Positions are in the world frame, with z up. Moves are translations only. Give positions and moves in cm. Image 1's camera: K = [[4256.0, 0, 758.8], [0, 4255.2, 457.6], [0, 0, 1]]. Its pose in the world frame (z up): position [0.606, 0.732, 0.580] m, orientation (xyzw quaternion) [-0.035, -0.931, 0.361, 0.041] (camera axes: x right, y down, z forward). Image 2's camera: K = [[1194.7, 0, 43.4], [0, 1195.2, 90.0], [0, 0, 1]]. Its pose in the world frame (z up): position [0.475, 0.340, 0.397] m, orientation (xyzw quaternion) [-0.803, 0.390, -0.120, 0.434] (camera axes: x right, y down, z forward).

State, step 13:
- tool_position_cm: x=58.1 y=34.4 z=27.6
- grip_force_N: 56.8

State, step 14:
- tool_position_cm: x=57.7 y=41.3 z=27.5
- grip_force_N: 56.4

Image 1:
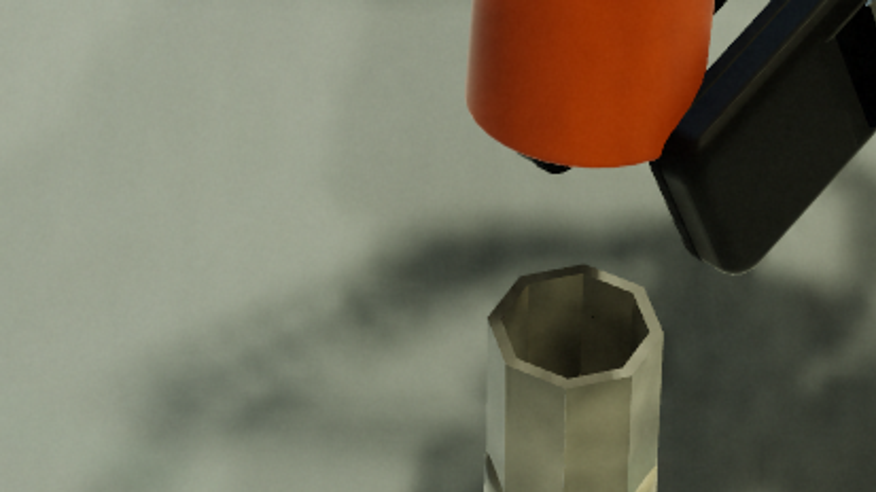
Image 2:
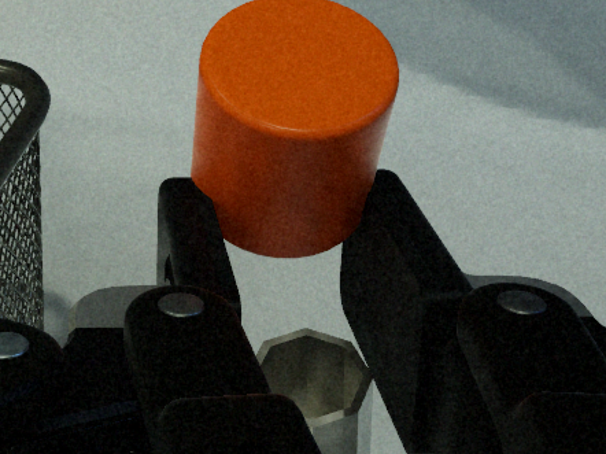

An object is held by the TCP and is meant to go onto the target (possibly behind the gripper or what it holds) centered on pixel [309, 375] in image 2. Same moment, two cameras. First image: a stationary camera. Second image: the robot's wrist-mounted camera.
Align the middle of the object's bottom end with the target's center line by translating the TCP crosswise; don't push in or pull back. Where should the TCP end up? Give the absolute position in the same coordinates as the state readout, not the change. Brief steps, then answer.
Now at x=57.7 y=41.3 z=27.5
Move by x=0.0 y=-0.5 z=0.0
x: 57.7 + 0.0 = 57.7
y: 41.3 - 0.5 = 40.8
z: 27.5 + 0.0 = 27.5
Answer: x=57.7 y=40.8 z=27.5
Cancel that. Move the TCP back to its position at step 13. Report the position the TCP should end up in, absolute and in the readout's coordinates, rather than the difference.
x=58.1 y=34.4 z=27.6
